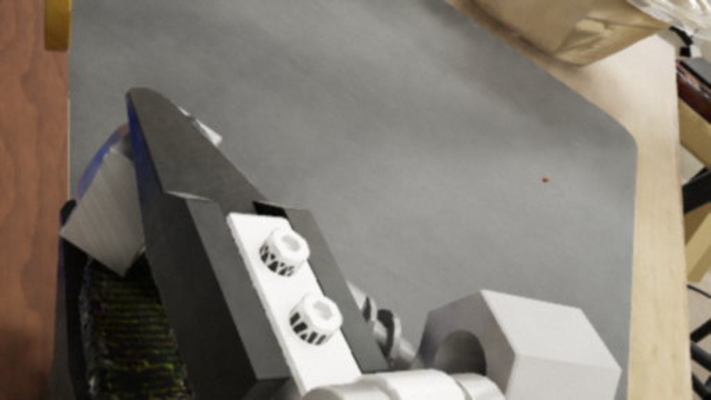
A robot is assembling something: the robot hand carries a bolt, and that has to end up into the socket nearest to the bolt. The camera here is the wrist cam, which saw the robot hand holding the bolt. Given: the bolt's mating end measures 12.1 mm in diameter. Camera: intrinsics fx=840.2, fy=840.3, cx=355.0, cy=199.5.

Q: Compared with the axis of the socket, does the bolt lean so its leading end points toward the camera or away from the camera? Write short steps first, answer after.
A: If it were straight, the bolt would be seen about 54° from end-on
It's seen about 72° from end-on
Its tail end leans 72 - 54 = 18° away from the camera, so its leading end points toward the camera
Answer: toward
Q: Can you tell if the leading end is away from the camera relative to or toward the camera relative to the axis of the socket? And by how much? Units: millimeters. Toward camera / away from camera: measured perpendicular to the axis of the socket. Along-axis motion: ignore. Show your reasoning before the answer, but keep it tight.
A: Leading end at (418, 372), socket at (458, 372)
Gap along the axis ≈ 2.2 mm
Pushed straight in, it lands at (428, 374)
Its miss has a component of 28.9 px away from the camera
Scale that way ≈ 3.68 px/mm
Offset = 28.9 / 3.68 = 7.9 mm
Answer: away, 7.9 mm
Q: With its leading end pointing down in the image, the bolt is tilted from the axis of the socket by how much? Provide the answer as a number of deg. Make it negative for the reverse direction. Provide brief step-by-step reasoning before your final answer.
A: Leading end at (418, 372)
50 mm back along its center line: (172, 205)
If it were straight, that would be at (132, 336)
The difference has a component of 142.9 px up in the image
At about 6.61 px/mm, that's 142.9 / 6.61 = 21.6 mm
Its tail end leans asin(21.6 / 50) = 26° that way, so its leading end points down in the image
Answer: 26
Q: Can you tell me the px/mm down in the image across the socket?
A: 6.2
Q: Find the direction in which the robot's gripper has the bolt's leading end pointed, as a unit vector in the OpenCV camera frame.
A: [0.81, 0.57, 0.13]
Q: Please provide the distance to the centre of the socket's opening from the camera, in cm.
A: 14.2 cm
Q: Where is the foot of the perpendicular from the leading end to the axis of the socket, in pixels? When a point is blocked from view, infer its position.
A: (447, 370)
